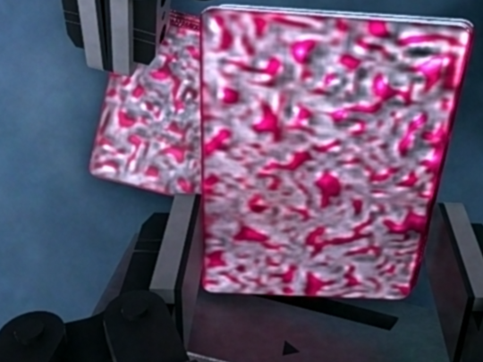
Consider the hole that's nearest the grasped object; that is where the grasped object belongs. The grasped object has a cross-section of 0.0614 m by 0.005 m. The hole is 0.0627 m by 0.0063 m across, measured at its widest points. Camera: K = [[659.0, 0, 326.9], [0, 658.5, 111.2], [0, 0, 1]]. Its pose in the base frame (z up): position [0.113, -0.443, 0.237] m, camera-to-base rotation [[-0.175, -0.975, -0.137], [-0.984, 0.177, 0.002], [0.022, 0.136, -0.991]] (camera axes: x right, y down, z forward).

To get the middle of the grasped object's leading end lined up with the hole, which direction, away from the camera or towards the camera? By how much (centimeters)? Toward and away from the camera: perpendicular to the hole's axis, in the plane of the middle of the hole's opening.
away, 0.17 cm
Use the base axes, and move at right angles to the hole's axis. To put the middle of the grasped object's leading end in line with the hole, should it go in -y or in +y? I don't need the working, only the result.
+y
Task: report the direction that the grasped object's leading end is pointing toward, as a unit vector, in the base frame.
[-0.87, 0.23, -0.43]
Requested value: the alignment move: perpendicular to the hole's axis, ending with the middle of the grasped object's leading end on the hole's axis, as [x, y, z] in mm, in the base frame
[2.0, 2.4, -2.0]
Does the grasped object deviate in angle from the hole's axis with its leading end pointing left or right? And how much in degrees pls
right, 9°
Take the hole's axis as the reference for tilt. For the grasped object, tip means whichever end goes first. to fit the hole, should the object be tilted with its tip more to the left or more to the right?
left
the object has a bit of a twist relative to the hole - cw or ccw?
ccw
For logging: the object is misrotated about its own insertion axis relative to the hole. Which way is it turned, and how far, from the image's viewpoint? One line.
counterclockwise 7 degrees
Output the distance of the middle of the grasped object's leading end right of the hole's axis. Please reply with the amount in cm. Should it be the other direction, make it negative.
0.33
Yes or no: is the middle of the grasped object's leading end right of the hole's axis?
yes
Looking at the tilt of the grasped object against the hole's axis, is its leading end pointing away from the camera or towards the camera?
away
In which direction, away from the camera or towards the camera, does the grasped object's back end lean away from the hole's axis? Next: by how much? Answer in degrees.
towards, 6°
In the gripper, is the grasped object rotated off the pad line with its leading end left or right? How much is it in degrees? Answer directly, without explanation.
left, 1°
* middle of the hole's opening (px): (297, 298)
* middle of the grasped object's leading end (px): (311, 292)
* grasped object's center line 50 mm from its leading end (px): (326, 155)
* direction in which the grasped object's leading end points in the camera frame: [-0.09, 0.83, 0.55]
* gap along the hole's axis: 0.56 cm
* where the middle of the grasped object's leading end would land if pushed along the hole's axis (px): (306, 306)
